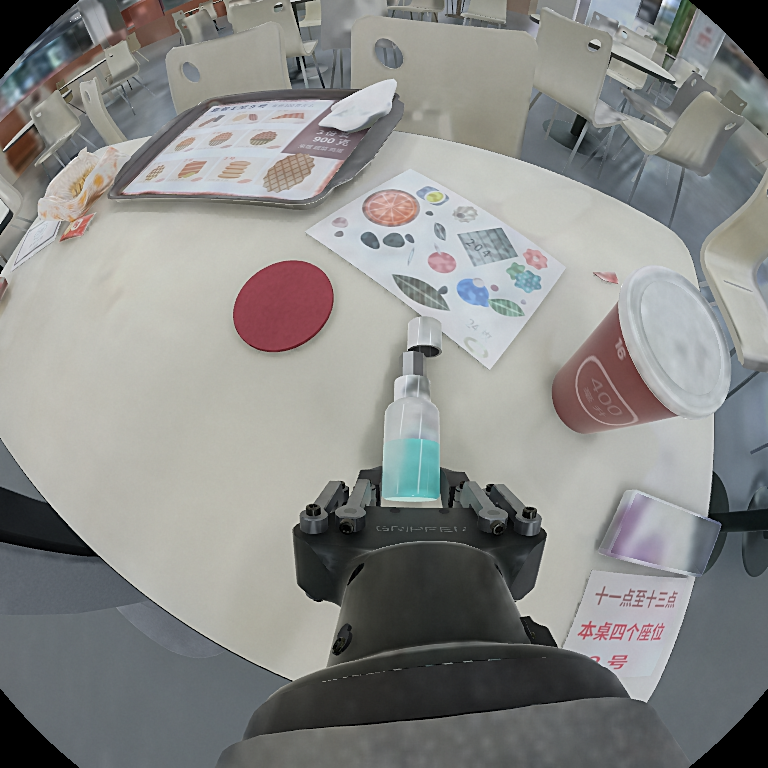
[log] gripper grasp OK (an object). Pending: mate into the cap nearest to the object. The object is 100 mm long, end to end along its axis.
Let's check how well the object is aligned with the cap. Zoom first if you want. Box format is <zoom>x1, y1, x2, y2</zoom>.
<zoom>350, 320, 480, 450</zoom>
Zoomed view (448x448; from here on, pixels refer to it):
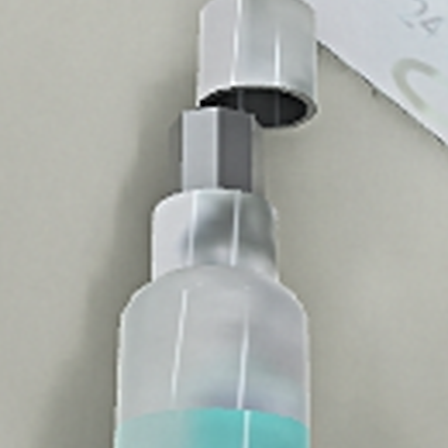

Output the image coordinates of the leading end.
(215, 129)

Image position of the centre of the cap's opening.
(257, 109)

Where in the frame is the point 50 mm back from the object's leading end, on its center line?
(214, 358)

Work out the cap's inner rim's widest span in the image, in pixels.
102 px

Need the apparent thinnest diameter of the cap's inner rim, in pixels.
41 px

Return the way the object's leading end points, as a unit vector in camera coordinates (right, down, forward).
[0.04, -0.91, 0.41]

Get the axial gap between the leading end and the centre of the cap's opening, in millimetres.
4 mm

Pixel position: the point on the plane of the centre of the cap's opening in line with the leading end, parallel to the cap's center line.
(216, 113)

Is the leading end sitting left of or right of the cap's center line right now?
Left

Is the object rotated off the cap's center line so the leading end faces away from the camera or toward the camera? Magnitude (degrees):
Away, 7°

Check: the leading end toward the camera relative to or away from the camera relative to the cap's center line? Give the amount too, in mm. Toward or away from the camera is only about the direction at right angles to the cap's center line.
Away, 3 mm
